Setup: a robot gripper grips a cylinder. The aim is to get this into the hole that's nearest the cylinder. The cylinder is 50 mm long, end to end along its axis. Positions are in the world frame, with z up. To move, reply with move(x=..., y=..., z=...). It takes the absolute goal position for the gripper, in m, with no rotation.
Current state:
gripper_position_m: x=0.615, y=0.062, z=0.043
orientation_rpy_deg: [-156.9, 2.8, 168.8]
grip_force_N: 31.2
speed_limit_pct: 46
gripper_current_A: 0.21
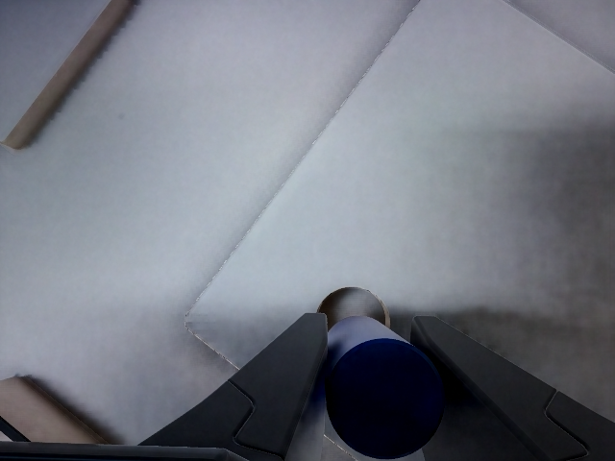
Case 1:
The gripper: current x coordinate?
0.615 m
